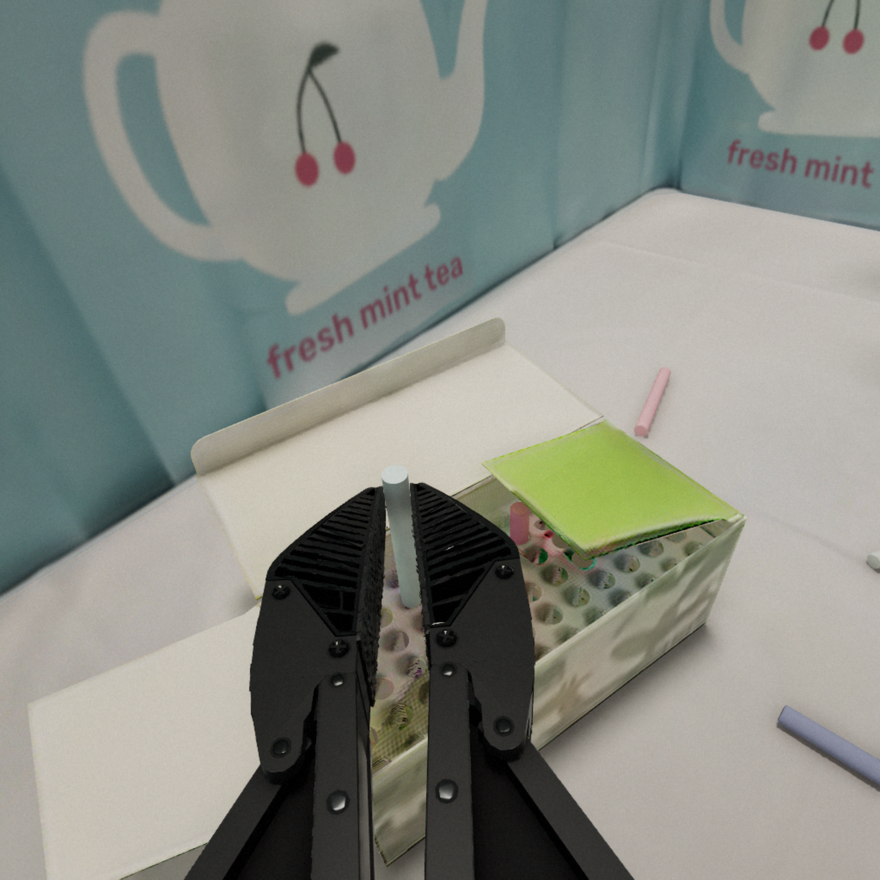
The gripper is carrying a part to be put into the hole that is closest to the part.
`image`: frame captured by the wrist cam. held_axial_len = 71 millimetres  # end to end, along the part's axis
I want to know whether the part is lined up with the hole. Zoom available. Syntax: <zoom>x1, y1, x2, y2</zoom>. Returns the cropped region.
<zoom>360, 520, 460, 620</zoom>
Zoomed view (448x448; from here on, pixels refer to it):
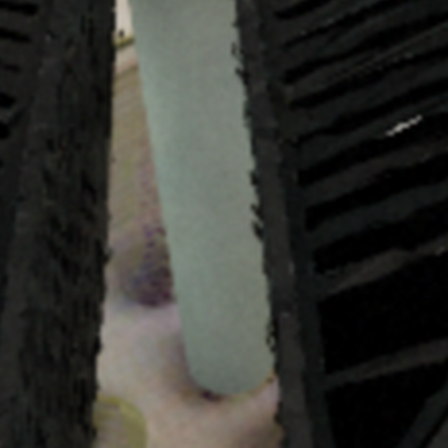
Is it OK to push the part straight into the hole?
Yes. It's lined up and straight, so push it straight in.
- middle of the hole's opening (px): (231, 360)
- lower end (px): (231, 359)
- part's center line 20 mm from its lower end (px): (213, 222)
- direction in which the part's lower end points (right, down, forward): [0.05, 0.75, 0.66]
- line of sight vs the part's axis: 34°
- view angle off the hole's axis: 35°
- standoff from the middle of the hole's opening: 0.0006 m
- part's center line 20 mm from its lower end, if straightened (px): (206, 221)
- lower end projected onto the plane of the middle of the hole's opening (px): (232, 362)
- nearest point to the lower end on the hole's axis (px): (230, 357)
